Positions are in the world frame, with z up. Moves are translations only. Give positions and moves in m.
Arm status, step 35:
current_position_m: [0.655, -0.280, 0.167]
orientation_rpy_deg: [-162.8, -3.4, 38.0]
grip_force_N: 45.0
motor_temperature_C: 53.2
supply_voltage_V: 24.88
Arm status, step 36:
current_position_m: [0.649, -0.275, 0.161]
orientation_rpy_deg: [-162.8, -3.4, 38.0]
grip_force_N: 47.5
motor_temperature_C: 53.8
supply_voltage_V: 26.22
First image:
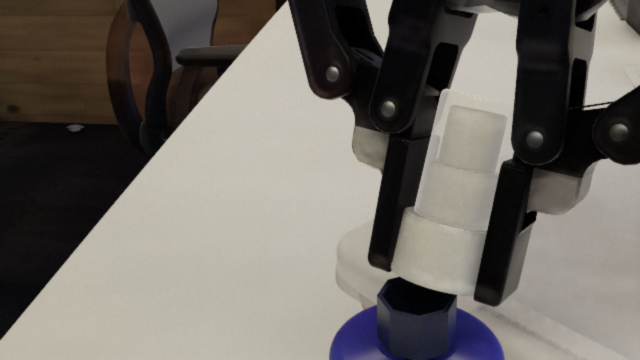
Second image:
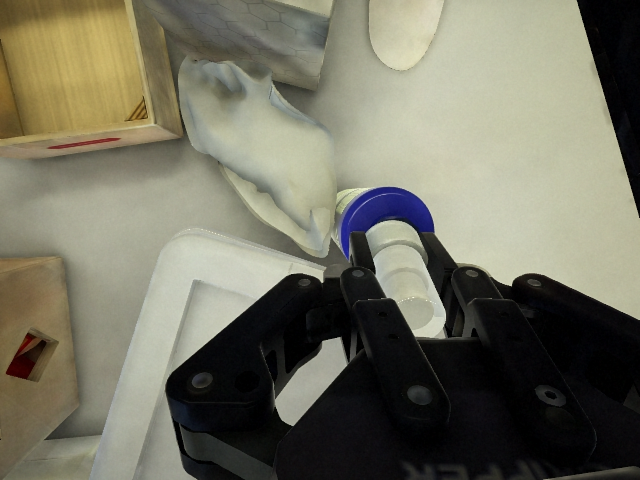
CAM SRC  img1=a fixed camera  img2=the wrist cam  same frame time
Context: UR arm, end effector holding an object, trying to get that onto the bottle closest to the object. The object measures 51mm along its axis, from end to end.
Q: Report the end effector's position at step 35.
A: [0.655, -0.280, 0.167]
